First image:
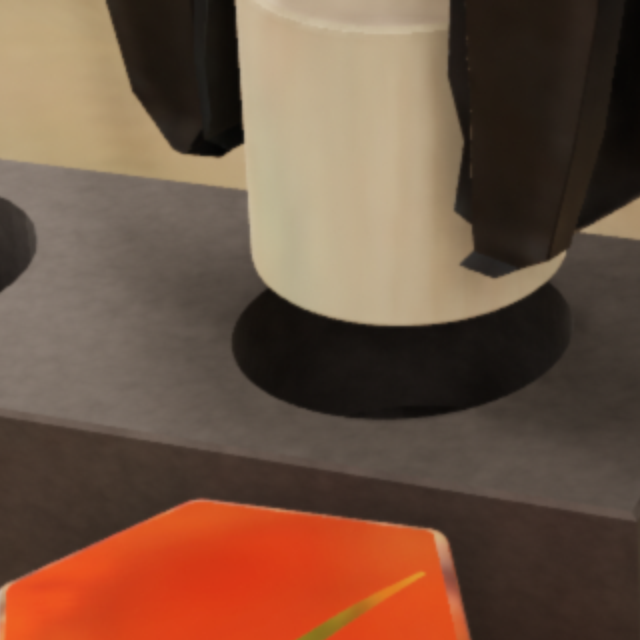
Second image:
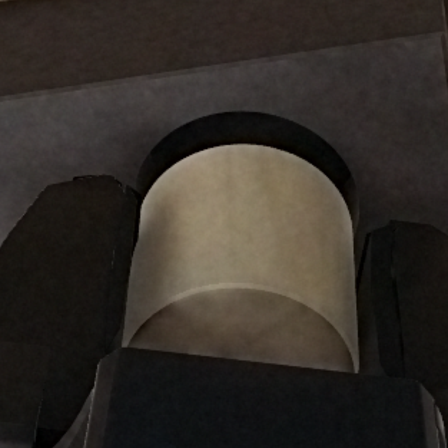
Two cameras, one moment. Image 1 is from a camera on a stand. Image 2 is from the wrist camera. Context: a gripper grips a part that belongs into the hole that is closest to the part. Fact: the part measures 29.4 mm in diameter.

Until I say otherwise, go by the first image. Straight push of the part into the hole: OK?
No. Shift the part 1.2 mm left and 1.2 mm toward the camera. Then guide it straight in.
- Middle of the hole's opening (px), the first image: [400, 330]
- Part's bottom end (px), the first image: [408, 247]
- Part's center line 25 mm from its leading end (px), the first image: [400, 5]
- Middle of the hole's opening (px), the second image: [246, 209]
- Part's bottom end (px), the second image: [245, 233]
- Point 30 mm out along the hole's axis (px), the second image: [231, 346]
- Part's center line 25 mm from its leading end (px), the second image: [239, 353]
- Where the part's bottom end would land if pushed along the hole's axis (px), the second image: [248, 199]
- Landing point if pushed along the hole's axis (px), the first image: [413, 323]

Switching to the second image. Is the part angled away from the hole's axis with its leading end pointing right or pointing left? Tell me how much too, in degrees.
Left, 2°
